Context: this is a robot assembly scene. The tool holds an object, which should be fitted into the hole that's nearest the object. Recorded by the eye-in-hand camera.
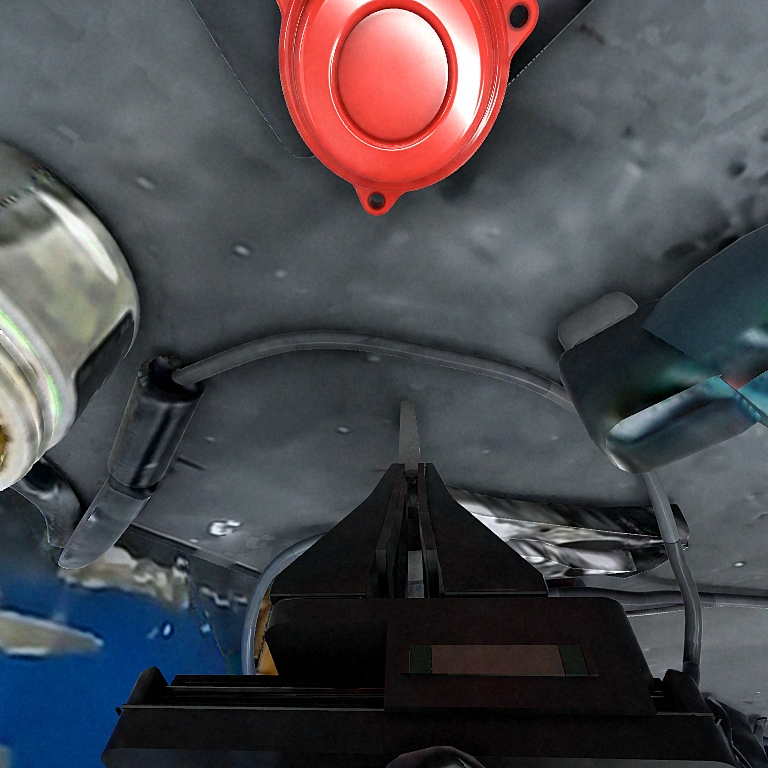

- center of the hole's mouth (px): (411, 512)
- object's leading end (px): (414, 502)
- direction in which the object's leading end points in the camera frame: [0.10, 0.90, 0.42]
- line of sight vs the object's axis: 51 degrees
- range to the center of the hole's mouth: 18.3 cm
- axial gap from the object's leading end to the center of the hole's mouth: 2.3 mm
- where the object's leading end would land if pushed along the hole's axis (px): (415, 505)
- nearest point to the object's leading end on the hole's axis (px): (410, 509)

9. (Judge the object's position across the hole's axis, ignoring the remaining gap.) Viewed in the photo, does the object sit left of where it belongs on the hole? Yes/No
No

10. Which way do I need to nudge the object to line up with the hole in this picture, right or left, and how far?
Left, 1.8 mm

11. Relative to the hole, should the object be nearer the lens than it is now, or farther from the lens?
Nearer

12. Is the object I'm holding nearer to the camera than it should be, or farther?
It's farther than it should be.

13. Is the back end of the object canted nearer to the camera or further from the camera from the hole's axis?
further
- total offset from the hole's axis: 3.5 mm
